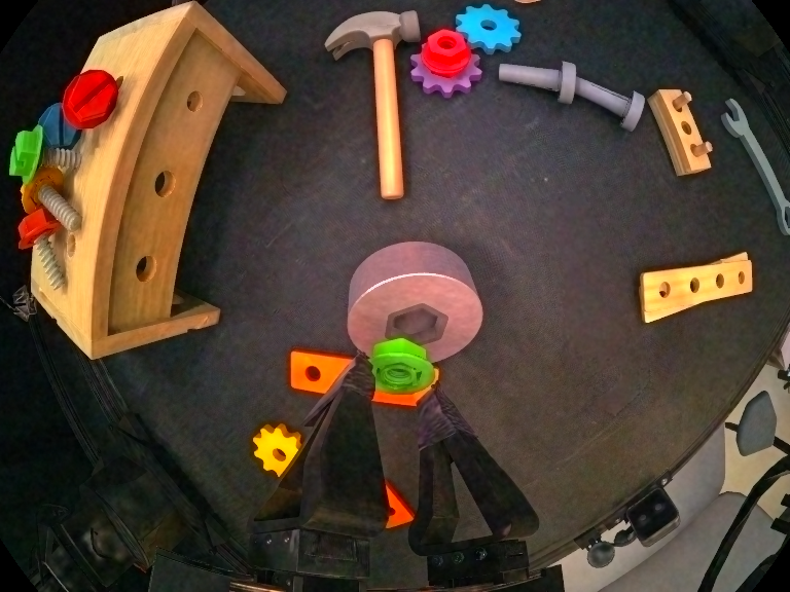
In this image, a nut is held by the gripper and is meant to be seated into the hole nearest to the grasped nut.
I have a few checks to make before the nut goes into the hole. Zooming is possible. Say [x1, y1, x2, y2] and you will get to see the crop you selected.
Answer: [310, 270, 450, 410]
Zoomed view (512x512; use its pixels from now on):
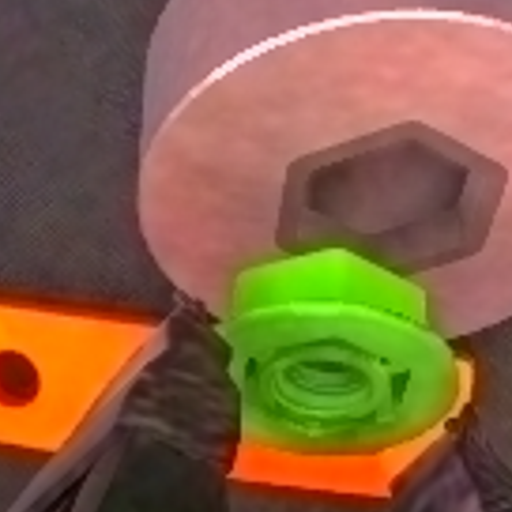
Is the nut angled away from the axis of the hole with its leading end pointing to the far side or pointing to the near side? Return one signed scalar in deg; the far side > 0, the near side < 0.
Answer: +1
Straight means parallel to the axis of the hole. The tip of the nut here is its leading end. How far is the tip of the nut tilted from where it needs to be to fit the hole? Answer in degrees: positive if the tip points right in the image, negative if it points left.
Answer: +6°
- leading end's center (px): (325, 311)
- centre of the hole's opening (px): (390, 209)
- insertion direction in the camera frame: [-0.06, -0.68, 0.73]
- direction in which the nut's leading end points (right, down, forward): [0.04, -0.68, 0.74]
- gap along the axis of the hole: 16.8 mm
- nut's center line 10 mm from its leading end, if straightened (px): (331, 374)
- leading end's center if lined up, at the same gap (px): (403, 304)
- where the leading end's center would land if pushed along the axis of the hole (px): (317, 216)
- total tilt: 6°
